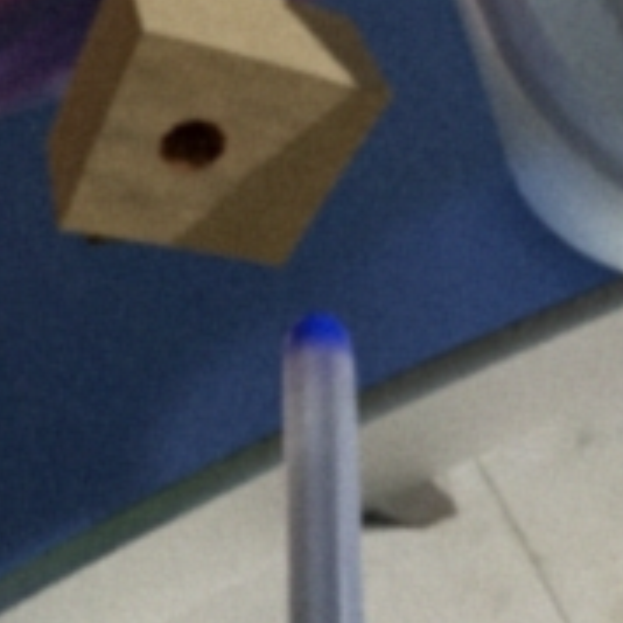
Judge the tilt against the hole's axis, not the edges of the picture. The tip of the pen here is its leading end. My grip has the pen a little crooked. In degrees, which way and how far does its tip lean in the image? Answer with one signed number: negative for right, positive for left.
-13.8°

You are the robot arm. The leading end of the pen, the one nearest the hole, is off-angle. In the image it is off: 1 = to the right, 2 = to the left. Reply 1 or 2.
1

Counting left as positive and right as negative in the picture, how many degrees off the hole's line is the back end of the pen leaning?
13.8°

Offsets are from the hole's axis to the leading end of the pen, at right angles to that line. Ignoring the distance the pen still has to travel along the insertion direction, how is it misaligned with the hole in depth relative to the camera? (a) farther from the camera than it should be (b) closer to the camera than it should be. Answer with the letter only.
a

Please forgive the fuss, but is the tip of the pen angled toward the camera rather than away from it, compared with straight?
Yes

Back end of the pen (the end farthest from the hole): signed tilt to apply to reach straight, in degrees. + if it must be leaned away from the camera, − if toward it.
-13.4°

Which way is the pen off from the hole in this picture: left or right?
right

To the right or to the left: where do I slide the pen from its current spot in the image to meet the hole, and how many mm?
To the left, 9 mm

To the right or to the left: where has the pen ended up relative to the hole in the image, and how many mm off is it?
To the right, 9 mm
